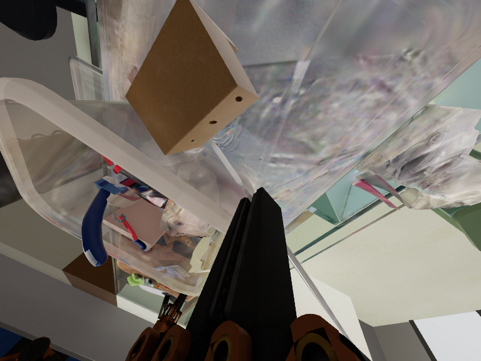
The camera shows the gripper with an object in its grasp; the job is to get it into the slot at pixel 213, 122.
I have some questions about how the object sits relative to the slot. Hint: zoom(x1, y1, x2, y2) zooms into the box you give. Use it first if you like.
zoom(150, 90, 250, 190)
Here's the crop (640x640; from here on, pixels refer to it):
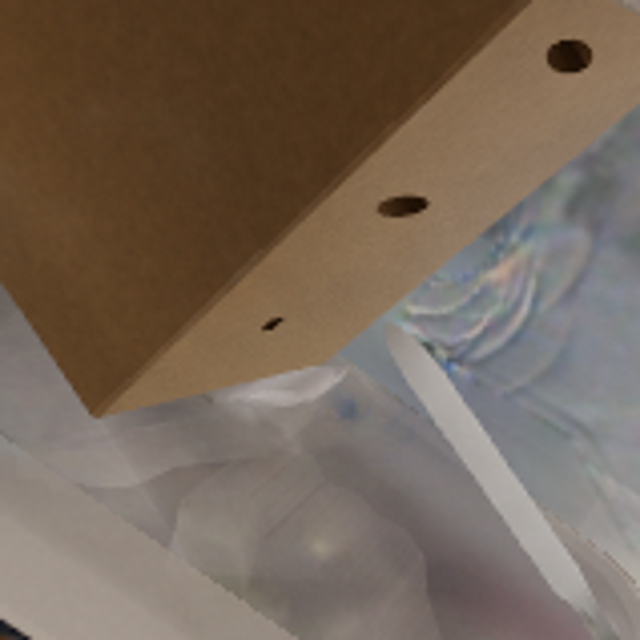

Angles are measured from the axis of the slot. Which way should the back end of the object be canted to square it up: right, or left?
It should be canted left.

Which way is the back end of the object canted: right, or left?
It's canted right.

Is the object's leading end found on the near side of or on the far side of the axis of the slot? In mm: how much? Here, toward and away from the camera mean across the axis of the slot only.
Far side, 1.9 mm

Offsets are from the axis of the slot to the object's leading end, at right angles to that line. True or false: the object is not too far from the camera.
False

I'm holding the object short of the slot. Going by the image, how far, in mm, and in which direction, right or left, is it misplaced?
7.3 mm, left

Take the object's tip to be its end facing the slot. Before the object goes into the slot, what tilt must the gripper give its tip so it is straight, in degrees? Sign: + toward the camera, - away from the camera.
+7°

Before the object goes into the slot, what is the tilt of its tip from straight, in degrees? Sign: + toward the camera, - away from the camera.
-7°

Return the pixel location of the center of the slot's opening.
(403, 206)

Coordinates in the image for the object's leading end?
(390, 324)

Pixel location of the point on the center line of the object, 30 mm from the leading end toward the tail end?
(559, 569)

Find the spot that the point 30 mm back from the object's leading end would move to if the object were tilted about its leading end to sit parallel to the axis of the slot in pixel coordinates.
(546, 576)

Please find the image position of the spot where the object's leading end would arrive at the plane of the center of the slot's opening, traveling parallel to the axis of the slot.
(344, 250)

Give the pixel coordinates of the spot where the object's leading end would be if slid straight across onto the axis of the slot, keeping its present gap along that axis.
(450, 282)
